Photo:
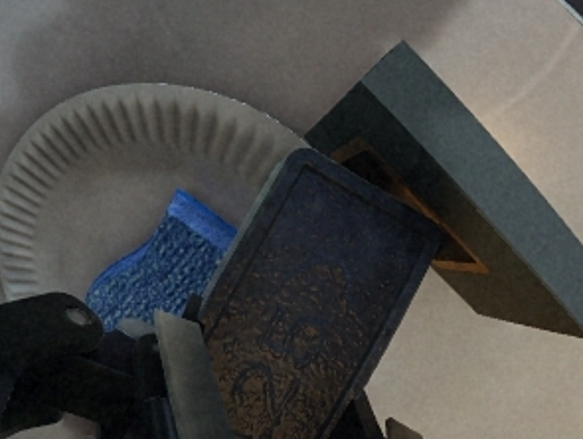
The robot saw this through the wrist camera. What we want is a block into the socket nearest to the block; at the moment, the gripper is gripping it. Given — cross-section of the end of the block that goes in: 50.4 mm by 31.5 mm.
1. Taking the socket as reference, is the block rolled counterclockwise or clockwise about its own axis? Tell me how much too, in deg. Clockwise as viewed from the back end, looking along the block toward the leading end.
0°

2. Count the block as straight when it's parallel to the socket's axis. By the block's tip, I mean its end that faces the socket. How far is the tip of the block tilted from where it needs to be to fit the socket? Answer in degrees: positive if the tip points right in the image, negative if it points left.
-15°

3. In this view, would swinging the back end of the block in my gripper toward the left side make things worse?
No

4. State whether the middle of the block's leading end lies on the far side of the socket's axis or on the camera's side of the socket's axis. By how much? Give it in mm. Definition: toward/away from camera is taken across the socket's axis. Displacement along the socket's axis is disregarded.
camera's side, 12.9 mm

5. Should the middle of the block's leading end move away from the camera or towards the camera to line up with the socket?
away

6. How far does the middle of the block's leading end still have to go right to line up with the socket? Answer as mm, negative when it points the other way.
15.2

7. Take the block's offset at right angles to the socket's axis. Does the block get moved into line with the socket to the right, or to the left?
right

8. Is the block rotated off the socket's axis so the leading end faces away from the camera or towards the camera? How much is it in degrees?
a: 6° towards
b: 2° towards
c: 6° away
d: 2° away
a

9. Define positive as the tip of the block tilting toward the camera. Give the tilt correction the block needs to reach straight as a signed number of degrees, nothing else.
-6

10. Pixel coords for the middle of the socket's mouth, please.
(405, 211)

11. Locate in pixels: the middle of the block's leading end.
(361, 189)

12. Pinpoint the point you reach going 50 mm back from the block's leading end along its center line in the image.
(281, 335)

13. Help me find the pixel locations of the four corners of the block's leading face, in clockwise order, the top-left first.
(286, 156), (304, 141), (445, 225), (404, 224)

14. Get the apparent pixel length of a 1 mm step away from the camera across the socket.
0.9

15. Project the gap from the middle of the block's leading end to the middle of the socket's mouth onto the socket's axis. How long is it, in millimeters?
8.3 mm

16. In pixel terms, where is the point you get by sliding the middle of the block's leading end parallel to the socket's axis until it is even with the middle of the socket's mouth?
(378, 170)
